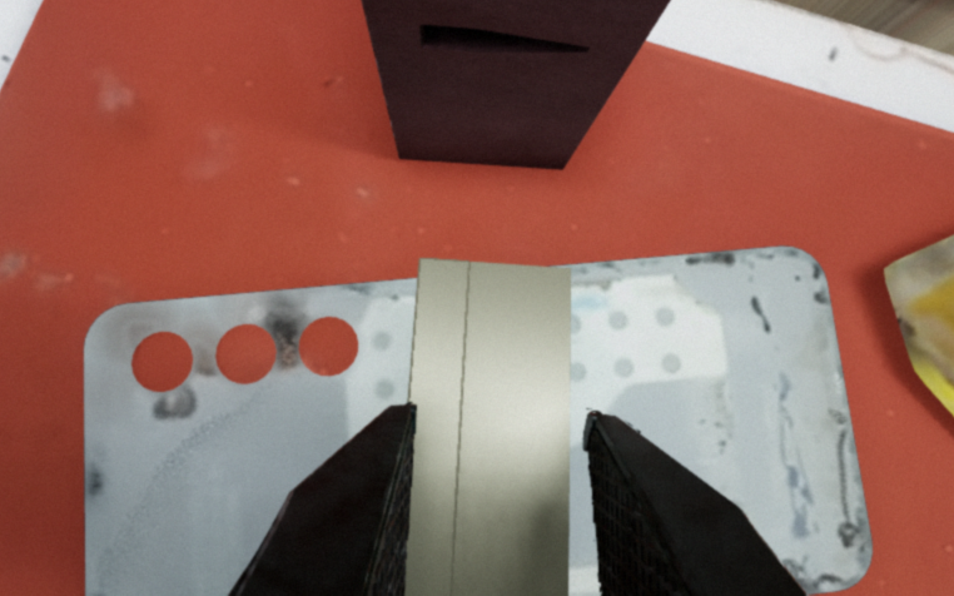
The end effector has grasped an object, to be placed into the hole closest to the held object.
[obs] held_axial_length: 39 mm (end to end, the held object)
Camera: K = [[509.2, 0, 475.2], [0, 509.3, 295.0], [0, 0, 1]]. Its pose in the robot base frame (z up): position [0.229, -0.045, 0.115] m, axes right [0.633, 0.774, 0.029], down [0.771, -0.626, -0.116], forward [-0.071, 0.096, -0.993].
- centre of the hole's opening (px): (505, 43)
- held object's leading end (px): (495, 263)
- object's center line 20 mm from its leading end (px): (488, 424)
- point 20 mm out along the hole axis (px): (499, 183)
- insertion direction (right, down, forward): [0.05, -0.99, 0.12]
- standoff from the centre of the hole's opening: 31 mm
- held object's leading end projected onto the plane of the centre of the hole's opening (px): (505, 36)
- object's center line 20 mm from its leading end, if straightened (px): (488, 423)
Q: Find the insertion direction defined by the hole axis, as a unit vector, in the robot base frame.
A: [-0.74, 0.67, 0.00]
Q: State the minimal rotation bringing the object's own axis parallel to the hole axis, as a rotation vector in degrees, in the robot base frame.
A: [5, 5, 1]
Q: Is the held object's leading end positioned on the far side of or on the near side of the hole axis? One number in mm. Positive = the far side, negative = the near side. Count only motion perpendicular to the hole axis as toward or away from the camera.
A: -2
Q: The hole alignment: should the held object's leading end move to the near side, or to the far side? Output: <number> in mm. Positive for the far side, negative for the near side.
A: 2
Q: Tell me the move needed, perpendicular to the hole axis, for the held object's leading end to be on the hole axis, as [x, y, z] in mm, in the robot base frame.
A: [0.1, 0.1, -1.6]
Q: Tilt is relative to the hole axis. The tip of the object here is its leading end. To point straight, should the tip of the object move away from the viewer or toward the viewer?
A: toward
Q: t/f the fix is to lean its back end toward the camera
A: false
